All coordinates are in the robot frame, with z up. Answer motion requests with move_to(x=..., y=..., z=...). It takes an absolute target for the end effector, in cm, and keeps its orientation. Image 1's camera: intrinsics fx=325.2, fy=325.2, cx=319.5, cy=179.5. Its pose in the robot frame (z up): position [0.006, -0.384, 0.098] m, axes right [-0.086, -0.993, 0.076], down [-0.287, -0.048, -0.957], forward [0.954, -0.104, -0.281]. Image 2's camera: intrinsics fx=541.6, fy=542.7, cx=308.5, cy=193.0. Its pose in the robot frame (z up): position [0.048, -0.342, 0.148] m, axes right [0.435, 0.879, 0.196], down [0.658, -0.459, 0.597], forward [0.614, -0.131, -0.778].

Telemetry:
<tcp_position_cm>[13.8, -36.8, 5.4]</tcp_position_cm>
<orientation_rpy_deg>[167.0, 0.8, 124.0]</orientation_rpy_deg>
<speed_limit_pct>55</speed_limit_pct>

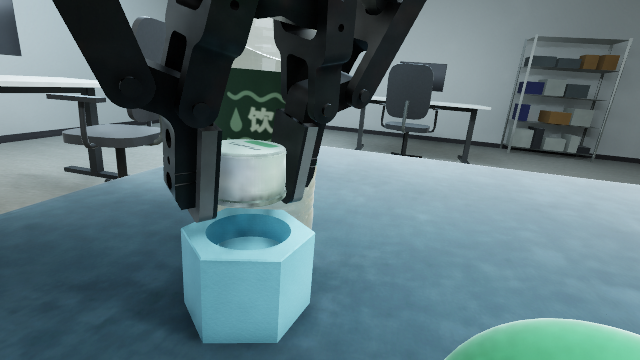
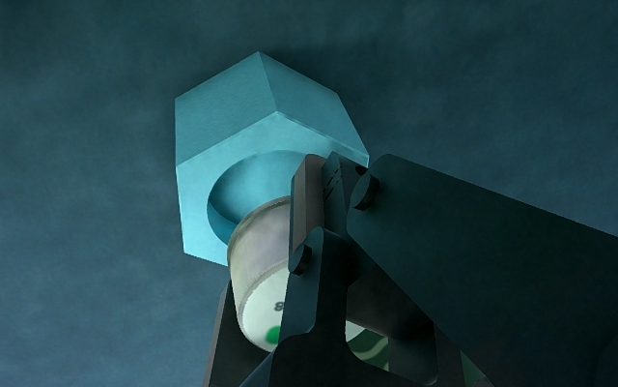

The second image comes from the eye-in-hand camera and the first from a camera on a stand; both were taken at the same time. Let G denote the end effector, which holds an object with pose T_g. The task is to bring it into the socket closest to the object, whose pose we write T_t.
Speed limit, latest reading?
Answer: 55%
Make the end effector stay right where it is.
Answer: move_to(x=13.8, y=-36.8, z=5.4)
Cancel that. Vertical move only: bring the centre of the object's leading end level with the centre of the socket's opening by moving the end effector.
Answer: move_to(x=13.8, y=-36.8, z=3.8)
